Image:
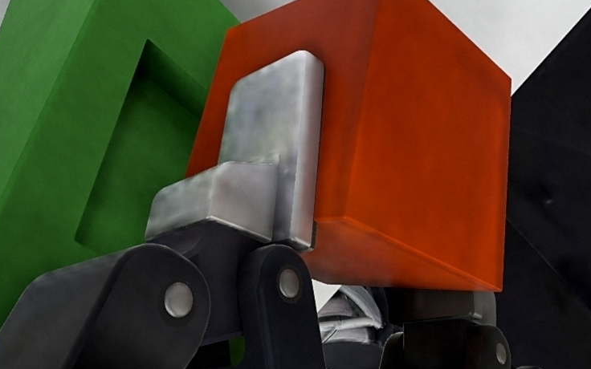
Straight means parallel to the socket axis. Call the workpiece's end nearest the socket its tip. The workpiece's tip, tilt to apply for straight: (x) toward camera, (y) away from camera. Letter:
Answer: x

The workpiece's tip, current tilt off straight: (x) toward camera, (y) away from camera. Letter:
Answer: y

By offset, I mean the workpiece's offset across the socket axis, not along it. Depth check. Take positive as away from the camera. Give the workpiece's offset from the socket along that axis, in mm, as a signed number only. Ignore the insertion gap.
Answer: +17.3

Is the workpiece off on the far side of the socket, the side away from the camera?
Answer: Yes

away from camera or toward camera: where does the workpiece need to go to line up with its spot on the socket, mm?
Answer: toward camera, 17.3 mm

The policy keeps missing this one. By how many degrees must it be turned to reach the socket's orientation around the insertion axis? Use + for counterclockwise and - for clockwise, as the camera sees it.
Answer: -8°

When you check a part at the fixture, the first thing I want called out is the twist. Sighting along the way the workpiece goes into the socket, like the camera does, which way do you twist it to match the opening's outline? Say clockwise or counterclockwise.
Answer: clockwise

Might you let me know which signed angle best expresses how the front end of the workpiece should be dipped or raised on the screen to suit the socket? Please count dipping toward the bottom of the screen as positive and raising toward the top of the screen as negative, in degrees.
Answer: +5°
